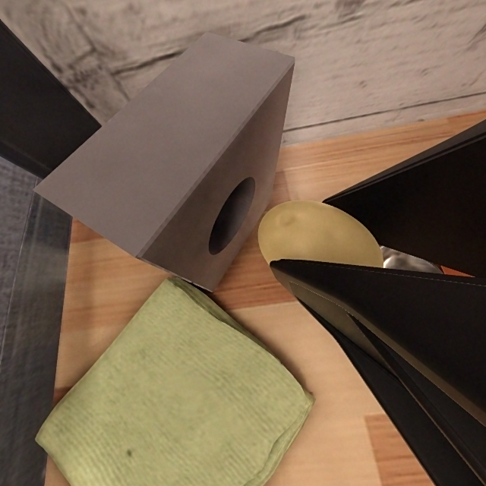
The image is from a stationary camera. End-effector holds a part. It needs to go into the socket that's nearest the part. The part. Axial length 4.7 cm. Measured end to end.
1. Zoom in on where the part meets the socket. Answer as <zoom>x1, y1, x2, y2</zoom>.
<zoom>140, 80, 410, 350</zoom>
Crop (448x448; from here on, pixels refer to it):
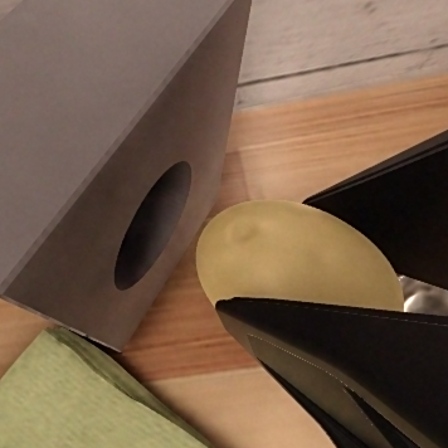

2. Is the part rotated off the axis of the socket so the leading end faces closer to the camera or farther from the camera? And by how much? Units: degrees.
Closer, 9.8°

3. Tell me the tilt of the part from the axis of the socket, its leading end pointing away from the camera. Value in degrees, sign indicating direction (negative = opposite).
-9.8

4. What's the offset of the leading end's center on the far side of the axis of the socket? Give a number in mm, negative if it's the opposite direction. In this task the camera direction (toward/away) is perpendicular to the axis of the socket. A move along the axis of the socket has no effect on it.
-4

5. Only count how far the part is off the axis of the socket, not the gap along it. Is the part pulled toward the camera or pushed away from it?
pulled

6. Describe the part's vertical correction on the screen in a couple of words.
Move it down
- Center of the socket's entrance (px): (156, 228)
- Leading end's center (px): (201, 232)
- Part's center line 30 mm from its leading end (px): (319, 293)
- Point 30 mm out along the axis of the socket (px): (266, 285)
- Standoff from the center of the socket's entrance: 12 mm
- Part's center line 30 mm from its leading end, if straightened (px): (327, 296)
